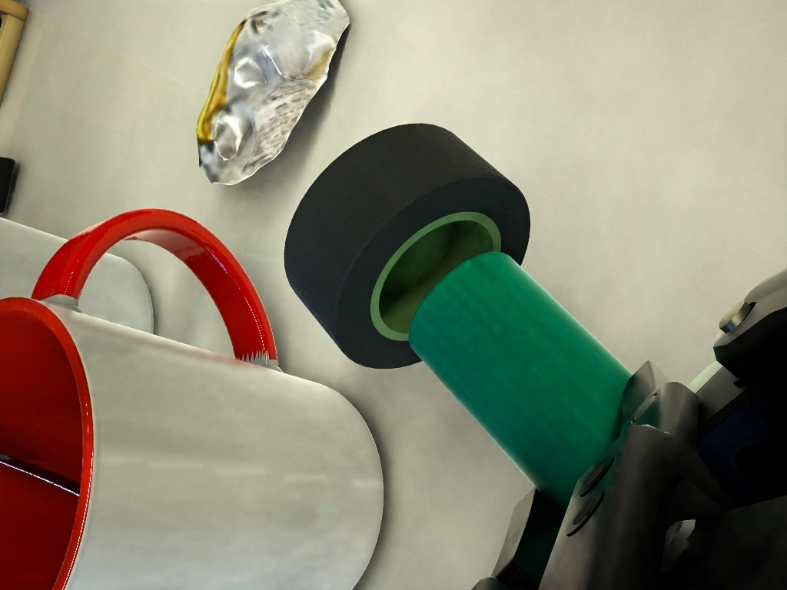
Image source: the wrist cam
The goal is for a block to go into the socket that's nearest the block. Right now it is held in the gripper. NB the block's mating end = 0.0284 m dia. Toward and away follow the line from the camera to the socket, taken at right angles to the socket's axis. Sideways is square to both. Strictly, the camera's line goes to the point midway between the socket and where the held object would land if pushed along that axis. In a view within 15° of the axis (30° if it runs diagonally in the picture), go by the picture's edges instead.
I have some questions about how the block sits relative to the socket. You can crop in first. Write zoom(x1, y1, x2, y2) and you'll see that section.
zoom(350, 160, 680, 490)
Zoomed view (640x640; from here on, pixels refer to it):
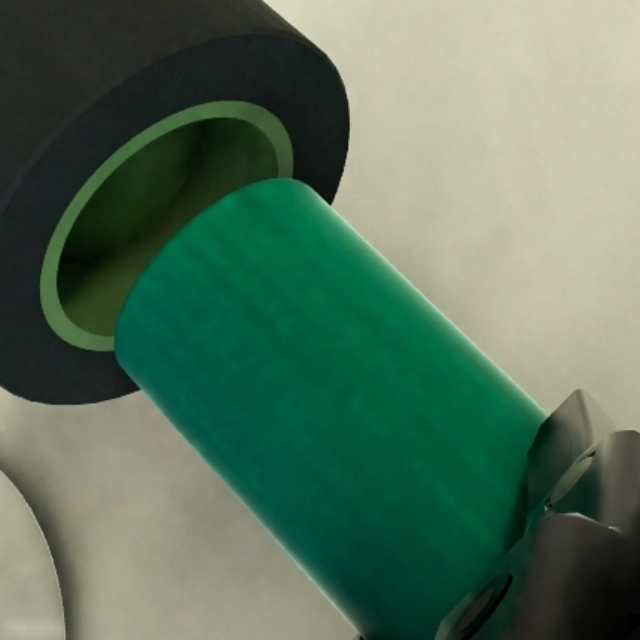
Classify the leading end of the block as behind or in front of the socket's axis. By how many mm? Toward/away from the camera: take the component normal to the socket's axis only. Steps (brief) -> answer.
Leading end at (213, 275), socket at (170, 230)
Gap along the axis ≈ 4.0 mm
Pushed straight in, it lands at (192, 253)
Its miss has a component of 31.9 px away from the viewer
Scale that way ≈ 5.2 px/mm
Offset = 31.9 / 5.2 = 6.1 mm
=> 6.1 mm behind
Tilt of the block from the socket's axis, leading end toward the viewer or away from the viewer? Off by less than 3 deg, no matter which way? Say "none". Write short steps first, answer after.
Leading end at (213, 275)
30 mm back along its center line: (399, 469)
If it were straight, that would be at (391, 457)
The difference has a component of 16.0 px away from the viewer
At about 4.26 px/mm, that's 16.0 / 4.26 = 3.8 mm
Its tail end leans asin(3.8 / 30) = 7° that way, so its leading end points toward the viewer
=> toward
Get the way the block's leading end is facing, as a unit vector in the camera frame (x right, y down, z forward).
[-0.59, -0.65, 0.49]
